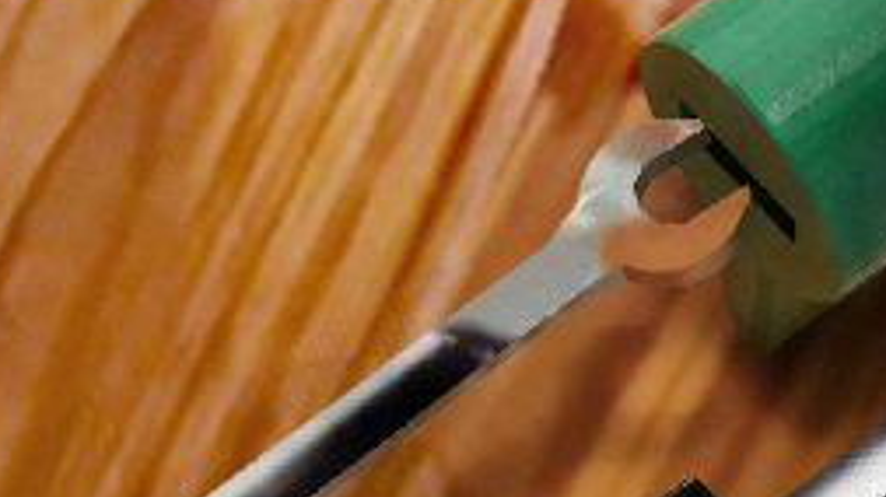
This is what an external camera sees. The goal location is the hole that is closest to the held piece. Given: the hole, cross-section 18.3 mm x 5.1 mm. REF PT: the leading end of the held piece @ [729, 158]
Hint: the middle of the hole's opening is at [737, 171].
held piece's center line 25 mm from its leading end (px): [527, 305]
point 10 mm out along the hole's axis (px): [660, 227]
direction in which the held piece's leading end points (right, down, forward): [0.81, -0.58, 0.11]
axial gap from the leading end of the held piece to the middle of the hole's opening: 1.5 mm
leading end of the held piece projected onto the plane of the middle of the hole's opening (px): [741, 150]
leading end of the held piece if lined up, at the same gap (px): [726, 180]
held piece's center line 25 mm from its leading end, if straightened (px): [533, 299]
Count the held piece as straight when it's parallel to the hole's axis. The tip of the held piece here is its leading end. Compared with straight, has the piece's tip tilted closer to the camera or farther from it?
Closer to the camera.
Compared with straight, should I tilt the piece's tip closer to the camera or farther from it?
Farther from the camera.
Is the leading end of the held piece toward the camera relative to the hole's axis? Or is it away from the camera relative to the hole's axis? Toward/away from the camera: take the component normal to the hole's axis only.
toward
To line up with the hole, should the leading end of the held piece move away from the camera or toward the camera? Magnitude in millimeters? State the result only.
5.1 mm away
